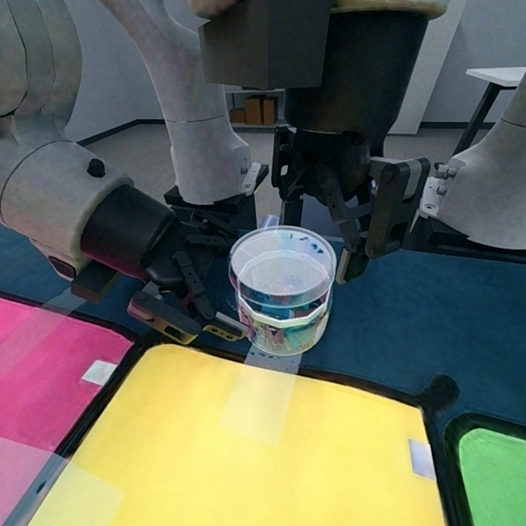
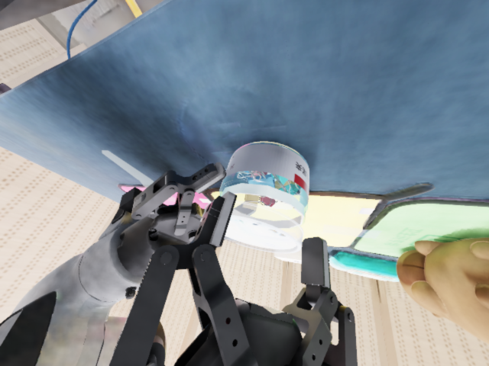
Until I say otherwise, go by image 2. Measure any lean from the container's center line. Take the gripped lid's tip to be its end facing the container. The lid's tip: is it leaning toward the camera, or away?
away
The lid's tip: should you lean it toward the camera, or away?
toward
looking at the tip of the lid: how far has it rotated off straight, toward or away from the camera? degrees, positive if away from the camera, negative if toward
+2°
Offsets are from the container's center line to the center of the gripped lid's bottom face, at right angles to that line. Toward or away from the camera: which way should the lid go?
Away from the camera
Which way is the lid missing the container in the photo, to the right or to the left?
It's missing it to the left.
